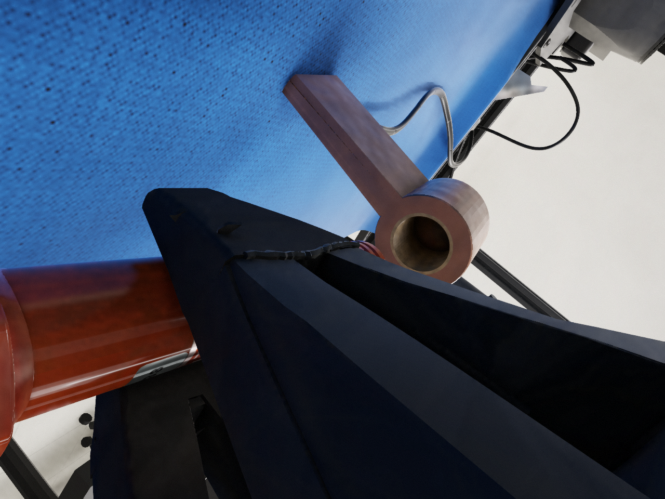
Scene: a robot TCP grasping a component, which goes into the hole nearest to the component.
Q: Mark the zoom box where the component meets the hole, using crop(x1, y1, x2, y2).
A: crop(350, 170, 520, 340)
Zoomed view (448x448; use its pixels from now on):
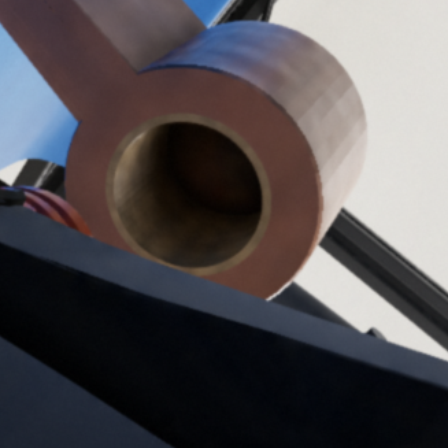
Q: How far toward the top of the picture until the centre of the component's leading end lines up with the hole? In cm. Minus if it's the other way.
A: -0.1
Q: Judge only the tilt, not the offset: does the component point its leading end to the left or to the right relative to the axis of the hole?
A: right
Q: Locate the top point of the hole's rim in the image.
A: (190,122)
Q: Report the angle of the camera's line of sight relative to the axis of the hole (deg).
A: 24
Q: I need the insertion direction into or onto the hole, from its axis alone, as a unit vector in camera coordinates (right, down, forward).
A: [0.46, -0.30, 0.84]
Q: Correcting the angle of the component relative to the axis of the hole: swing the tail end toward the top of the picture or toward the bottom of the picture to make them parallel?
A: down
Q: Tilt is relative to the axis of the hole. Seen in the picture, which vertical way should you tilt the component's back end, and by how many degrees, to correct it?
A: Down, 14°
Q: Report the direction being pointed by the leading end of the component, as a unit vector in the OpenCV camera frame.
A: [0.52, -0.05, 0.85]
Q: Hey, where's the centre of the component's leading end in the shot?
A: (27,269)
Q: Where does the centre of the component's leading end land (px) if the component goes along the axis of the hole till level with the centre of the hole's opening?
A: (136,177)
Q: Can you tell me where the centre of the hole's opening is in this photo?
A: (185,196)
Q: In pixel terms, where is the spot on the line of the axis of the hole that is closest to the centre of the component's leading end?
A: (86,293)
